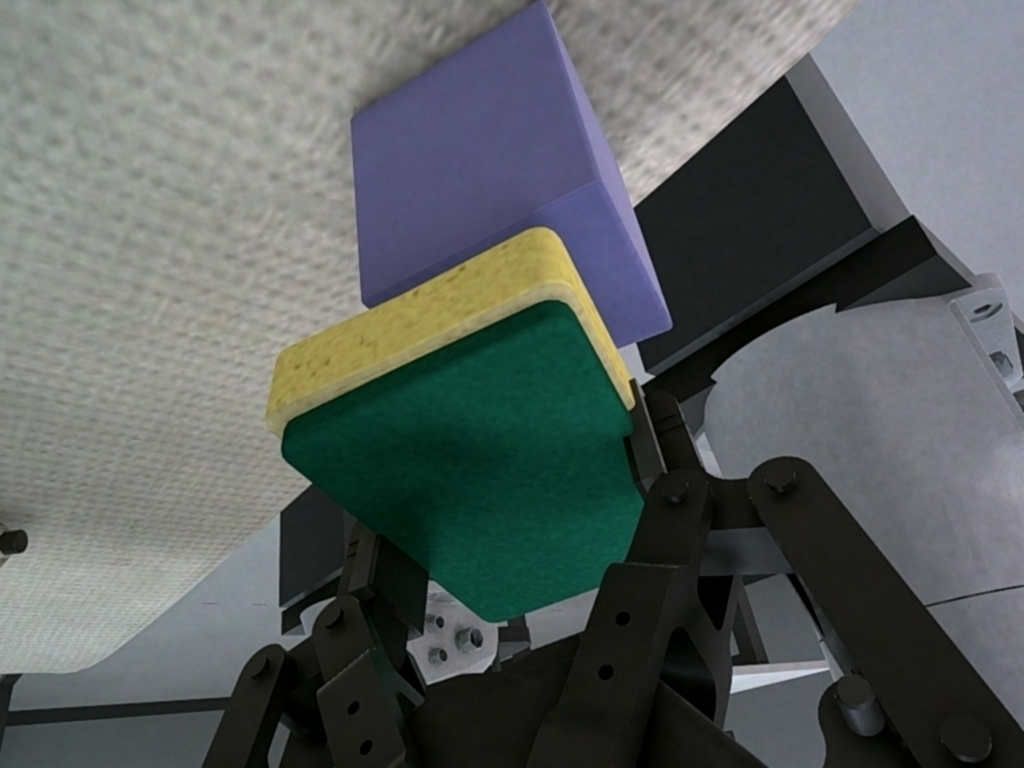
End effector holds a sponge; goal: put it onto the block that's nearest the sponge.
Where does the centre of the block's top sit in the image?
(527, 315)

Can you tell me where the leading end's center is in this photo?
(503, 420)

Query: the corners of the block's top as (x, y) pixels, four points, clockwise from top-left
(348, 299), (603, 181), (675, 329), (478, 404)

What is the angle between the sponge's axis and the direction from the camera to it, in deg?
48°

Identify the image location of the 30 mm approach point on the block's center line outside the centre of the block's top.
(547, 405)

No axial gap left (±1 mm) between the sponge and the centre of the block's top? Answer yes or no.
no

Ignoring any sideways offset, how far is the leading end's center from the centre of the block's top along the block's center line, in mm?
29.6 mm

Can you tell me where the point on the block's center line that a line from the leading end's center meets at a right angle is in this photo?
(546, 404)

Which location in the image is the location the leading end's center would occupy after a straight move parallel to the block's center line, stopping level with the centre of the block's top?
(488, 333)

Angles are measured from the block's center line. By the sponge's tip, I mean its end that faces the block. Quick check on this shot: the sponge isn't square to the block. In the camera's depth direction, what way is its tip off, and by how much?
Away from the camera, 15°

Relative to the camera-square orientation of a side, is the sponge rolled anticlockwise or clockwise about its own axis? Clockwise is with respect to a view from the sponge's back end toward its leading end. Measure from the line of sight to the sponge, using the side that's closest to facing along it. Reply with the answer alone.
anticlockwise

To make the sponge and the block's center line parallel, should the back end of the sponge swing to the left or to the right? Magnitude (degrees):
right, 1°

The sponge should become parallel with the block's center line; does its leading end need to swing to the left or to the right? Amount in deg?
left, 1°

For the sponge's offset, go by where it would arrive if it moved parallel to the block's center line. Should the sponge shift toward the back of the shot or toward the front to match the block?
Toward the front

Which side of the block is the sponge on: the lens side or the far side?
the far side

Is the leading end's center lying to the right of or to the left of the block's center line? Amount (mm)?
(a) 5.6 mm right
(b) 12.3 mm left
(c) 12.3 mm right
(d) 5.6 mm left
b

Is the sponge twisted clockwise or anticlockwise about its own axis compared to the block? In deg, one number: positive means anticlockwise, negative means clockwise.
-1
